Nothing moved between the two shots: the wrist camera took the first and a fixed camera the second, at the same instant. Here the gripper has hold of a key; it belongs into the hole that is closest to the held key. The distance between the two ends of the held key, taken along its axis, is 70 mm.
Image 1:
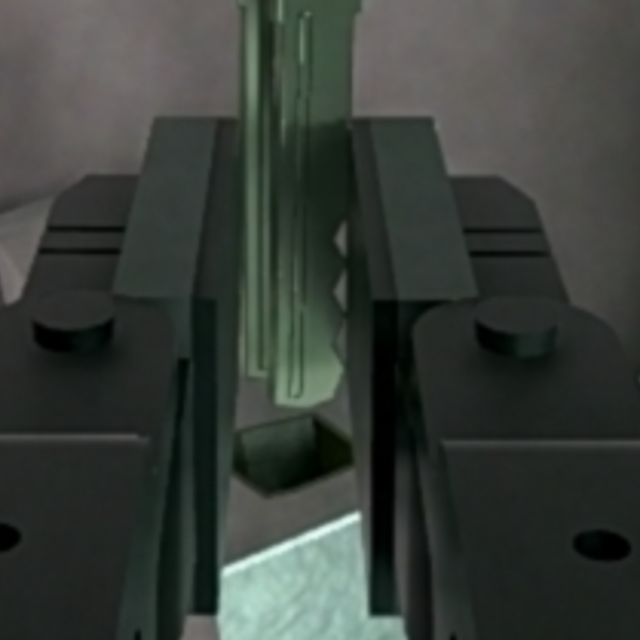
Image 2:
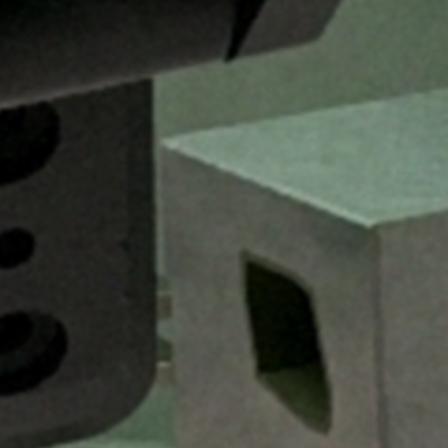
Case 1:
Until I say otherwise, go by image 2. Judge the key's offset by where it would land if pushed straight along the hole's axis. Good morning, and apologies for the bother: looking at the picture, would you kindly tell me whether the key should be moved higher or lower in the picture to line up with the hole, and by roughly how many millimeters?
Lower, by 3 mm
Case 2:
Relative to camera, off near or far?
Near
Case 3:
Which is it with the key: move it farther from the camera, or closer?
Move it farther from the camera, 1 mm.
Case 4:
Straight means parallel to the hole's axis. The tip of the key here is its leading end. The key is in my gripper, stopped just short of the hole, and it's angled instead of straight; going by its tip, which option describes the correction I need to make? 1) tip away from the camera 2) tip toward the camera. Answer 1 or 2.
1
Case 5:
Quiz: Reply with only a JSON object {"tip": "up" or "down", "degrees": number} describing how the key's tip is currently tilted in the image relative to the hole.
{"tip": "down", "degrees": 6.2}
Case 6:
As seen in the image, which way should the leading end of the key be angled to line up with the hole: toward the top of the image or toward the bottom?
top
